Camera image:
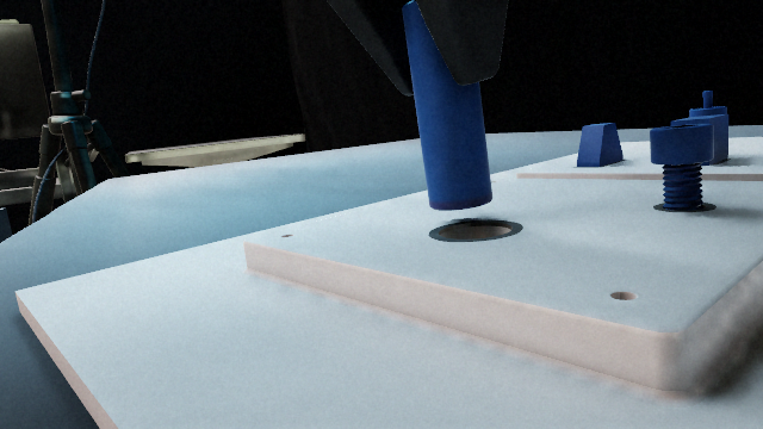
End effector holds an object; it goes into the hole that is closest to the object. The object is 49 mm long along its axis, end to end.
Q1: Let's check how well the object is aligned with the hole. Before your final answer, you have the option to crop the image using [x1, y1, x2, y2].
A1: [350, 30, 590, 270]
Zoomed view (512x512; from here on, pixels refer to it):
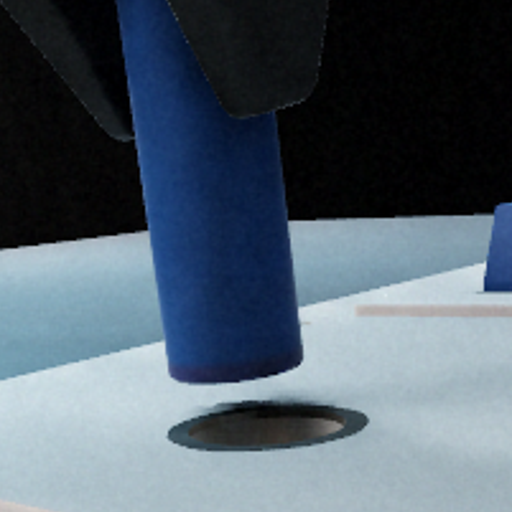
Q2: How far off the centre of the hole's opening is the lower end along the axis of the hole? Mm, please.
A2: 4.6 mm
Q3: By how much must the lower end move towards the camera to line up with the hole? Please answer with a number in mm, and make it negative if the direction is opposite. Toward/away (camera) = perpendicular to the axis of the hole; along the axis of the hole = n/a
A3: 11.3
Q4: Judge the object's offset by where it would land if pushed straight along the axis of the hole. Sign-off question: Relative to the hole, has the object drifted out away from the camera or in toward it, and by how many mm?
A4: Out away from the camera, 11.3 mm
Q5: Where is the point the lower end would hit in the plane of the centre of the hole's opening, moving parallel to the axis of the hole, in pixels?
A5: (239, 407)
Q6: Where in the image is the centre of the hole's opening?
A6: (266, 426)
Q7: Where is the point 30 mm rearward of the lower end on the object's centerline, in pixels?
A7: (203, 115)
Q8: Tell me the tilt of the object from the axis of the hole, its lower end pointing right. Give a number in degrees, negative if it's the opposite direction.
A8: 2
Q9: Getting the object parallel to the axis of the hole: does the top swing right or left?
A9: Right
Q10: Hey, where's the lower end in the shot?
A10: (236, 370)
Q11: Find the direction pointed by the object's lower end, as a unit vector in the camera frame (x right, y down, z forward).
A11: [0.15, 0.97, 0.19]
